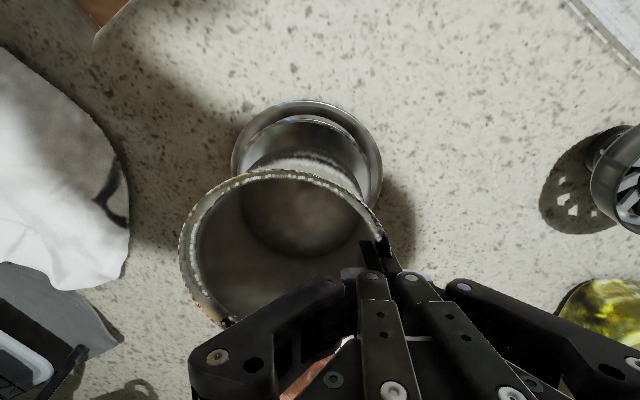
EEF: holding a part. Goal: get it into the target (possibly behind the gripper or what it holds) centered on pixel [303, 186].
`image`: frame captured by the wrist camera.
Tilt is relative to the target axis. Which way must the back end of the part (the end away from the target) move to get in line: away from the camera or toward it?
Away from the camera

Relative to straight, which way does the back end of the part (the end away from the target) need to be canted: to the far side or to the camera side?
Far side

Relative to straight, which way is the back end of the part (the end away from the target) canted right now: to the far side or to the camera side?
Camera side
